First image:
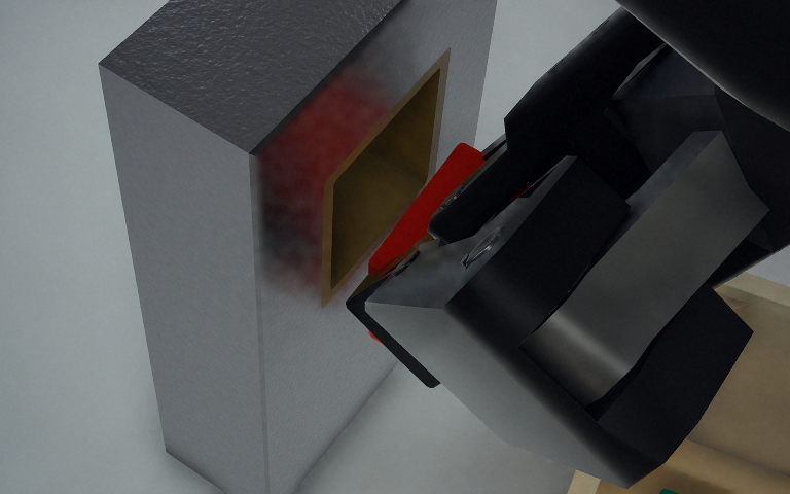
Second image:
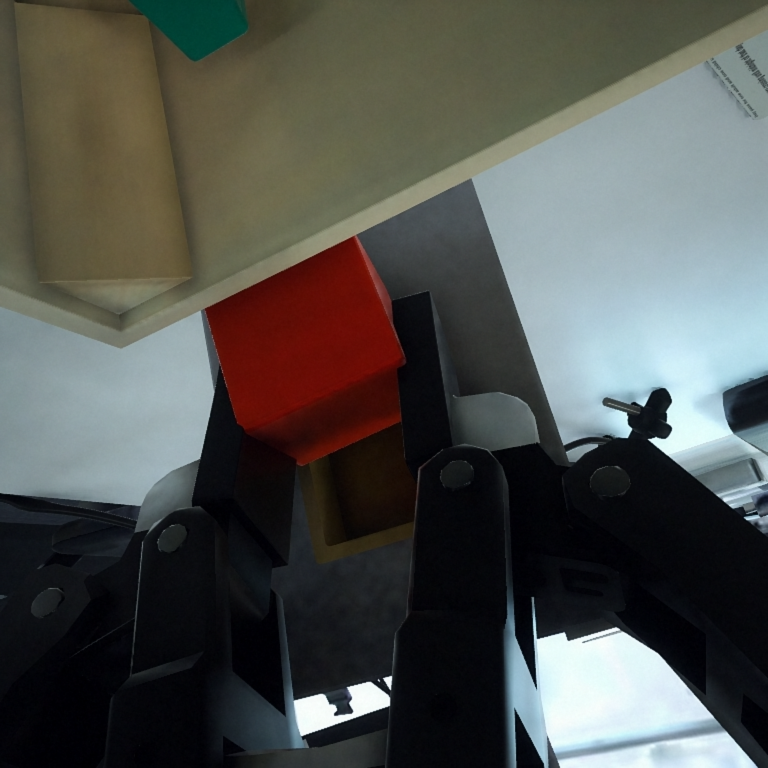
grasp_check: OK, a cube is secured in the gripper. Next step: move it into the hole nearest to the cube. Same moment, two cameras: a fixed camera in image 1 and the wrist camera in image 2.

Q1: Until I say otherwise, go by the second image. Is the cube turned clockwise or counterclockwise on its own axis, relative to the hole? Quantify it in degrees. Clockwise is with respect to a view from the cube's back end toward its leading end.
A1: Counterclockwise, 7 degrees

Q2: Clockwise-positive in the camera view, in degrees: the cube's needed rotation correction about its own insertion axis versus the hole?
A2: 7°

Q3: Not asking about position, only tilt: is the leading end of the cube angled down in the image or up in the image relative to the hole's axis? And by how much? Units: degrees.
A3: Down, 2 degrees

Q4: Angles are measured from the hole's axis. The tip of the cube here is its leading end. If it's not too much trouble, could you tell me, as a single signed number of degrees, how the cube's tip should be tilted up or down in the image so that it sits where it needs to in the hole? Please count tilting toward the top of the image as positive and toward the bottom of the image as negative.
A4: +2°

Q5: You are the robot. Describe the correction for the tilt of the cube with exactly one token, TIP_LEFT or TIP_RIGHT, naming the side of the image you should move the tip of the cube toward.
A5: TIP_LEFT

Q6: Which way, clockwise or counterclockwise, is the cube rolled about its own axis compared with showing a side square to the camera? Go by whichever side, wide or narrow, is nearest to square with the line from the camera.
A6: Clockwise

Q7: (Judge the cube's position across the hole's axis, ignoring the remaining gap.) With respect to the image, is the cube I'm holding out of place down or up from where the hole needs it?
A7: up
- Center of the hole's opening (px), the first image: [384, 181]
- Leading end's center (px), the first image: [411, 240]
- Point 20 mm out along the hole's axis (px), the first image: [482, 238]
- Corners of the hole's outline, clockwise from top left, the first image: [440, 66], [427, 181], [330, 291], [333, 181]
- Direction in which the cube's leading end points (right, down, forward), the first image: [-0.83, -0.50, 0.25]
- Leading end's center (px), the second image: [343, 373]
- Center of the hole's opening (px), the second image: [380, 449]
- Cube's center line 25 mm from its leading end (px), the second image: [299, 324]
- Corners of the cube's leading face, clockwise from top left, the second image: [260, 341], [384, 283], [436, 408], [300, 468]
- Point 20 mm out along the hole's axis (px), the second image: [354, 425]
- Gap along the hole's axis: 5.1 mm
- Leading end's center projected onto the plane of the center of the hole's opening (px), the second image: [350, 380]
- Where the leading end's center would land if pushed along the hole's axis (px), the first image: [388, 226]
